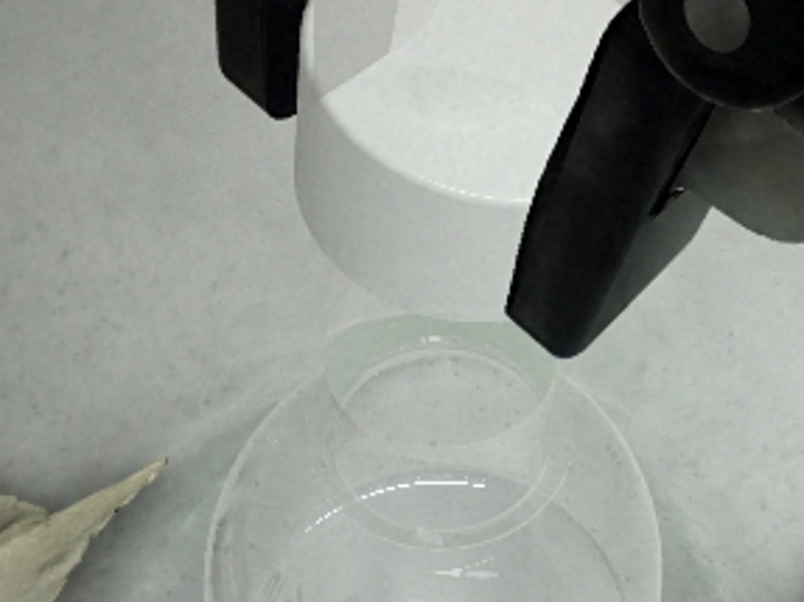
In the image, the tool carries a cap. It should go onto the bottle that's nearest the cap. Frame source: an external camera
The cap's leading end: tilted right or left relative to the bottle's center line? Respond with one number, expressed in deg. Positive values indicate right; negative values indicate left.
-7
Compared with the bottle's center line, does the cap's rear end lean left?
No
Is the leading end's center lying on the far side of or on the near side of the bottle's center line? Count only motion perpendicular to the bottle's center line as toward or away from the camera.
Far side
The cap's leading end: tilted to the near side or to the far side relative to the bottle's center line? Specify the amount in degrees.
Far side, 3°
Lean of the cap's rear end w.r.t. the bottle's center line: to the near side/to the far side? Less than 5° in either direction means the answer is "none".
none
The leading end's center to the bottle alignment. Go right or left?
Left
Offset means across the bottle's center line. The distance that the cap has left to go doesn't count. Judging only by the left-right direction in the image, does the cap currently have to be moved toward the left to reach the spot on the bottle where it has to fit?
Yes
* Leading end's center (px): (459, 188)
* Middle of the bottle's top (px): (443, 421)
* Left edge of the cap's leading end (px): (294, 165)
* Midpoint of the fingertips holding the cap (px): (464, 169)
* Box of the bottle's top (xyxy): [304, 312, 575, 543]
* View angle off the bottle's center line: 29°
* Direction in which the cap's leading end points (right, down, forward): [-0.31, 0.45, 0.84]
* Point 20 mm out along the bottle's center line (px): (444, 332)
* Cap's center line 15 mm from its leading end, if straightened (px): (462, 69)
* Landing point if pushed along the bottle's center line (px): (453, 409)
